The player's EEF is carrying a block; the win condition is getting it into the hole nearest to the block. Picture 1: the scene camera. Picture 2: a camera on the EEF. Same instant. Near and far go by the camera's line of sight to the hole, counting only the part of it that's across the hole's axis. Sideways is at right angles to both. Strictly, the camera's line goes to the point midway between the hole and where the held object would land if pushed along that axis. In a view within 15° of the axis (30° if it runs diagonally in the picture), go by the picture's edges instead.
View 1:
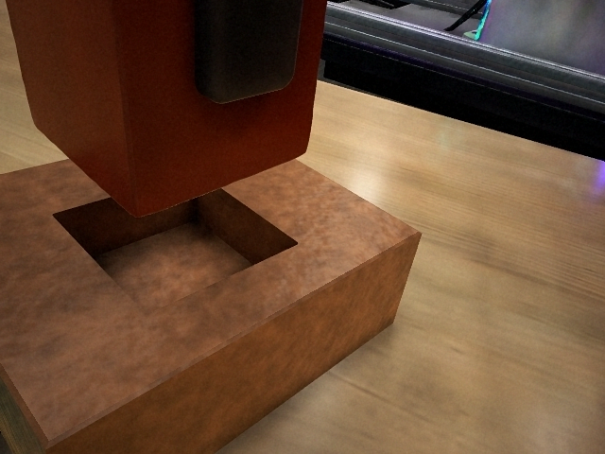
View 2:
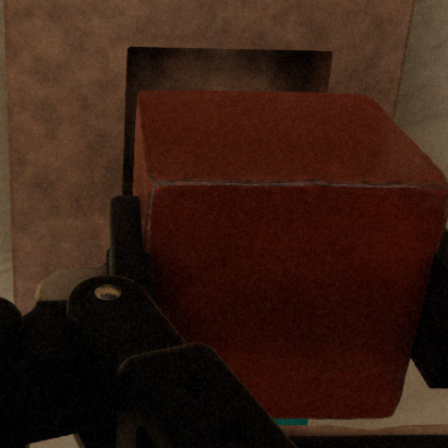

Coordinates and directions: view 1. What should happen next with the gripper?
Swing the block's back end 2 degrees right and 3 degrees away from the camera, pivoting on its leading end. Move the block 1 mm right and 2 mm away from the camera. Then push it straight in.
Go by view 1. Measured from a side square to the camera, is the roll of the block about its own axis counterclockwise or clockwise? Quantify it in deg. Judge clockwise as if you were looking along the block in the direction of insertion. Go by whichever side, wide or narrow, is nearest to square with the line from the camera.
32 degrees counterclockwise
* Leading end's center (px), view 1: (172, 141)
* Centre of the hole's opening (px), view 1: (177, 229)
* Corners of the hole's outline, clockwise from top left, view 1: (51, 214), (197, 171), (299, 243), (146, 315)
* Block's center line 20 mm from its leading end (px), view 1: (168, 65)
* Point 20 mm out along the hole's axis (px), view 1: (177, 168)
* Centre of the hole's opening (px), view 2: (221, 147)
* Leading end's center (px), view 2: (240, 195)
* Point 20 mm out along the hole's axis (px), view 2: (231, 172)
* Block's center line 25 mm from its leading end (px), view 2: (260, 246)
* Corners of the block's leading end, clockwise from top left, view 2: (135, 88), (368, 91), (332, 288), (128, 286)
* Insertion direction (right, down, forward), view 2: [0.01, -0.43, 0.90]
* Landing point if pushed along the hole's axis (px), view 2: (225, 155)
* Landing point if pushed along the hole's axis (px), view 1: (172, 233)
